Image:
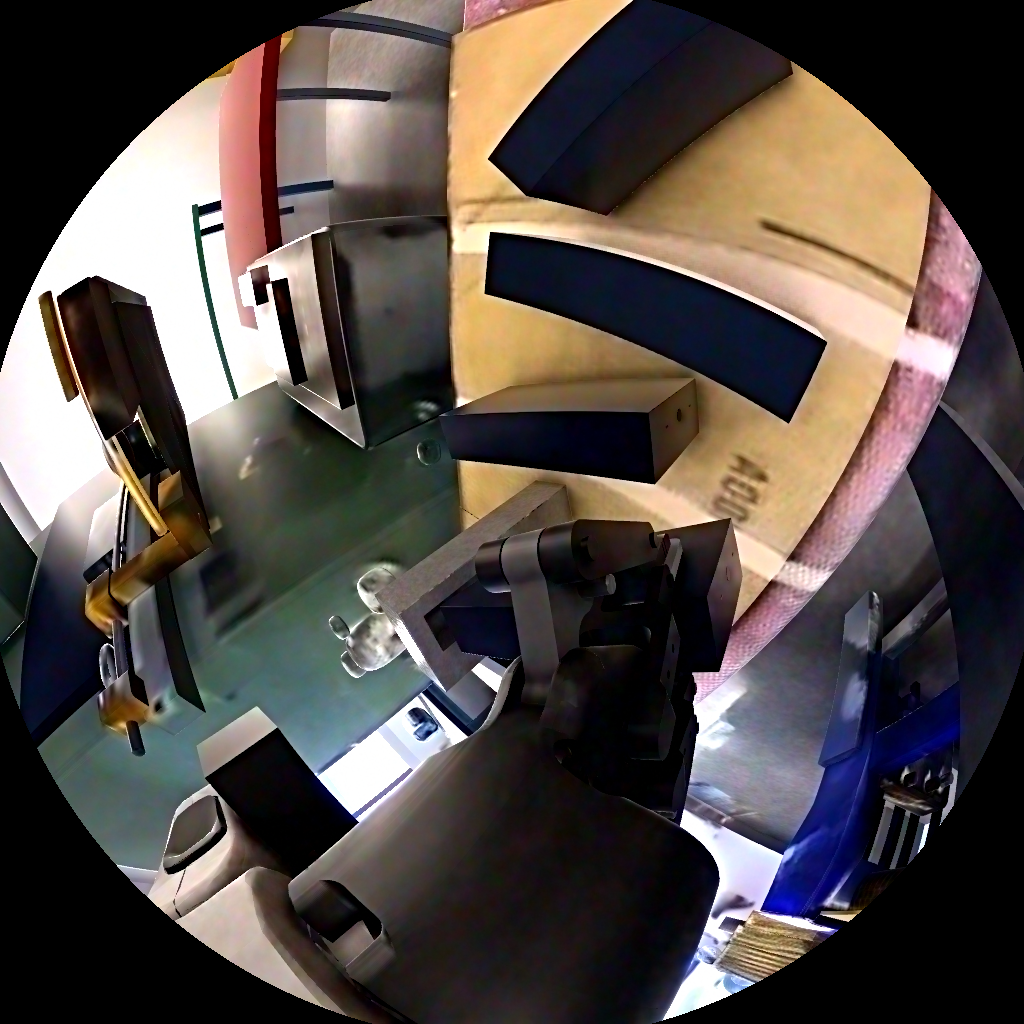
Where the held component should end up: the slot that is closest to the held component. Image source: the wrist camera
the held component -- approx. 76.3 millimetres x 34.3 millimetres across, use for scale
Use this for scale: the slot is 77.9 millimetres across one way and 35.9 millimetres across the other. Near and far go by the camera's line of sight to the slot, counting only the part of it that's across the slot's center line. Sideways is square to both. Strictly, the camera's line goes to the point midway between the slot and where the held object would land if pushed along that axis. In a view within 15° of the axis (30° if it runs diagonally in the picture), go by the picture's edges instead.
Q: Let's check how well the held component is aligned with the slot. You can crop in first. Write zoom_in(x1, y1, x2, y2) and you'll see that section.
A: zoom_in(330, 410, 850, 930)
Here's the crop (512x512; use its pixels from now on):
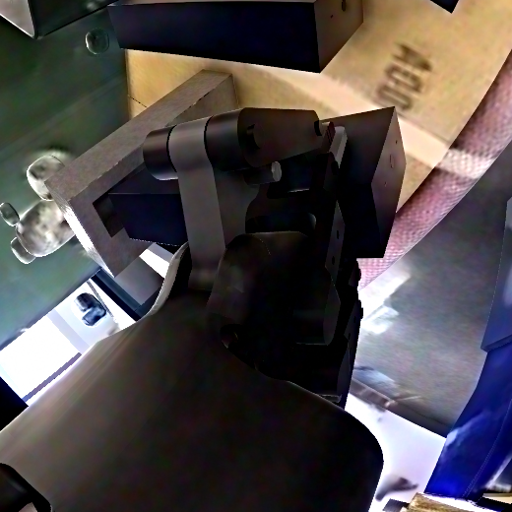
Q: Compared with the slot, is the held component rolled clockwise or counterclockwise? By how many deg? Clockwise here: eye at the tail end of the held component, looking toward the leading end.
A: clockwise, 10°
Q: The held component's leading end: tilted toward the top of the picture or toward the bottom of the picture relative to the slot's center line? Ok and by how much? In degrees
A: down, 18°
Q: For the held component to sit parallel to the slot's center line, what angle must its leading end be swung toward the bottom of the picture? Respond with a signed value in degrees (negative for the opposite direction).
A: -18
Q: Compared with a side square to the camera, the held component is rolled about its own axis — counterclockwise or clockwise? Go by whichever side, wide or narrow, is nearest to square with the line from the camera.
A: counterclockwise
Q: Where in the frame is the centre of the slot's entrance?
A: (142, 187)
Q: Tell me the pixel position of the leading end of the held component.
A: (157, 187)
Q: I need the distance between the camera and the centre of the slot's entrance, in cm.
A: 26.2 cm
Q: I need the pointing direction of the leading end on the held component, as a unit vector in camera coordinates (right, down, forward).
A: [-0.71, 0.19, 0.68]
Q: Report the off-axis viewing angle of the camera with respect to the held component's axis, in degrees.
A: 42°
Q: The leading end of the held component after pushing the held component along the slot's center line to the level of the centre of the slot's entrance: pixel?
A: (143, 180)
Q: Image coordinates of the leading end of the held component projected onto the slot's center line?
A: (156, 195)
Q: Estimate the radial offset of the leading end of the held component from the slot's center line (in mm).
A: 6 mm
